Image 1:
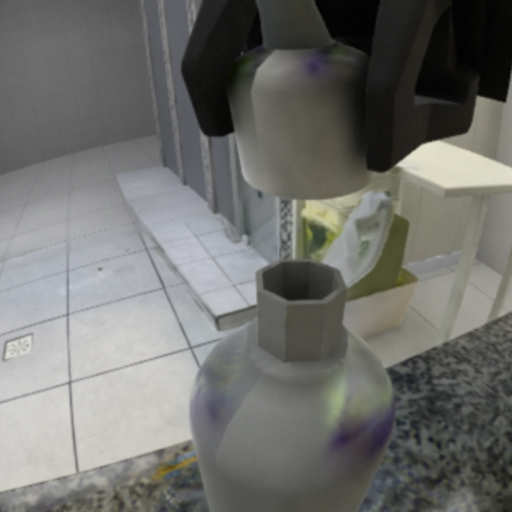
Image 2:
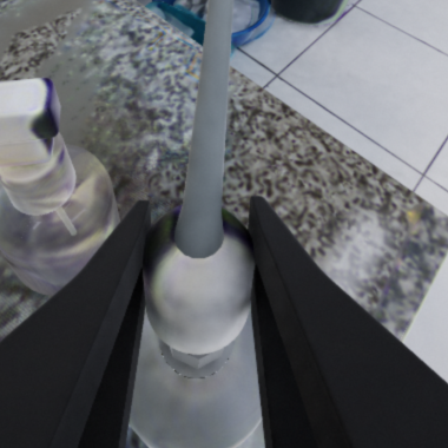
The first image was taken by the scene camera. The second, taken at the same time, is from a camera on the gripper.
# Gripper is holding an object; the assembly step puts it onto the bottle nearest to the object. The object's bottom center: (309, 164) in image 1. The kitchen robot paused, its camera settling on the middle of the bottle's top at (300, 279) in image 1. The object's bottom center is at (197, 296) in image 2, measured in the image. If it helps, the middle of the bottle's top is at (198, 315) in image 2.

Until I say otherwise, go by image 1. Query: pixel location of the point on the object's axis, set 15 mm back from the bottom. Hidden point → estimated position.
(303, 87)
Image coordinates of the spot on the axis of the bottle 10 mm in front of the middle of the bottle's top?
(301, 235)
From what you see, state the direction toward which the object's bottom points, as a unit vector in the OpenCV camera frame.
[0.18, 0.60, 0.78]
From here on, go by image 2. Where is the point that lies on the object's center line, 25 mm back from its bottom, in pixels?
(199, 230)
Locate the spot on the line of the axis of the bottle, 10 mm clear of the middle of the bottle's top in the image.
(199, 305)
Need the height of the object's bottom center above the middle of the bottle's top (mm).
24 mm
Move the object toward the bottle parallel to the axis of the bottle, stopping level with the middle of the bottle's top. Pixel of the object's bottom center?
(195, 322)
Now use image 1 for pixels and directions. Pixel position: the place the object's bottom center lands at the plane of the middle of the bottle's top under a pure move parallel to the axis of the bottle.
(306, 276)
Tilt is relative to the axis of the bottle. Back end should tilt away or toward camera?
away
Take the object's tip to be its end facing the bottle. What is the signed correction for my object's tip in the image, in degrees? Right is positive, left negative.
-3°
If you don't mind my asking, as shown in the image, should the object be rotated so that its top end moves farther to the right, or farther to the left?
Its top end should move 3° farther to the right.
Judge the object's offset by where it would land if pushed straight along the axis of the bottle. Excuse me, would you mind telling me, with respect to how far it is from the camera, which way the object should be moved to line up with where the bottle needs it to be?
Nearer the camera
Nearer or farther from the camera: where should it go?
nearer
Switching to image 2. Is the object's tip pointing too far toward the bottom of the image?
Yes
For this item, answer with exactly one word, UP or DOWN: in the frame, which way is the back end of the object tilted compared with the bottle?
UP
